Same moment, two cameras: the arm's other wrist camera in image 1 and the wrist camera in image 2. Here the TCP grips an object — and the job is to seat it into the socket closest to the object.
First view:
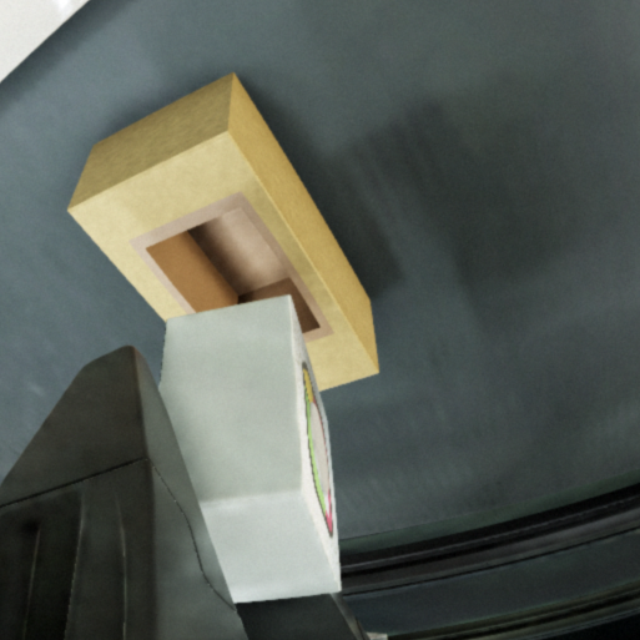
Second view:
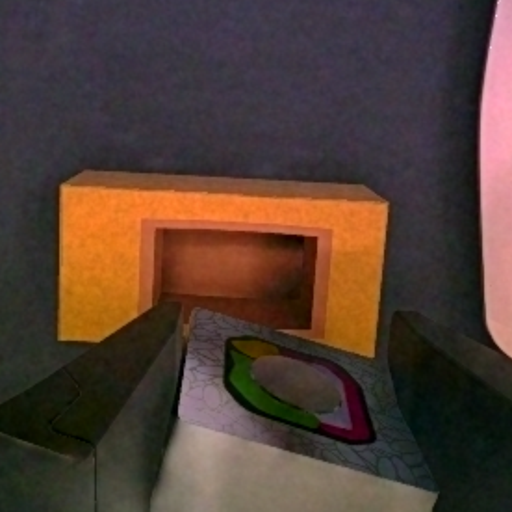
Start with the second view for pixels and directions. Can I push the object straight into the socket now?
No. Swing the object's back end 3° nearer to the camera, pivoting on its leading end. Roll it 14° anticlockwise, as seen from its back end. Shift the object 5.3 mm to the left and 10.5 mm nearer to the camera. Then push it straight in.
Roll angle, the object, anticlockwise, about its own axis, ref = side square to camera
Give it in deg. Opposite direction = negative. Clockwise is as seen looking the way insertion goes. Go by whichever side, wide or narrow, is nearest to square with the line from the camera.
-24
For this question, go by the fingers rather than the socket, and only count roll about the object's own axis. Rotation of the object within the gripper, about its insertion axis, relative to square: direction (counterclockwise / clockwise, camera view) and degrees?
clockwise, 15°
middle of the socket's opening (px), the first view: (237, 289)
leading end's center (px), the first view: (254, 373)
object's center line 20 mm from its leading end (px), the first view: (256, 465)
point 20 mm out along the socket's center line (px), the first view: (232, 354)
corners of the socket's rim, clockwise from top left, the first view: (143, 249), (242, 206), (322, 326), (232, 356)
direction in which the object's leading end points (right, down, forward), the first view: [0.06, -0.67, 0.74]
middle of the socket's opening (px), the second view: (233, 279)
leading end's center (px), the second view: (268, 379)
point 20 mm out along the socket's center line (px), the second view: (235, 308)
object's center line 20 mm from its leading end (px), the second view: (276, 443)
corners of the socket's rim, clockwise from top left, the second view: (155, 226), (318, 235), (310, 331), (151, 322)
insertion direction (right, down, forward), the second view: [0.02, -0.14, 0.99]
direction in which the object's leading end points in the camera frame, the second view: [0.03, -0.19, 0.98]
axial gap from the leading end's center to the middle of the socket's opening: 33.6 mm
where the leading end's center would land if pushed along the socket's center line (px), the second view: (258, 316)
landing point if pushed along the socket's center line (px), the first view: (258, 255)
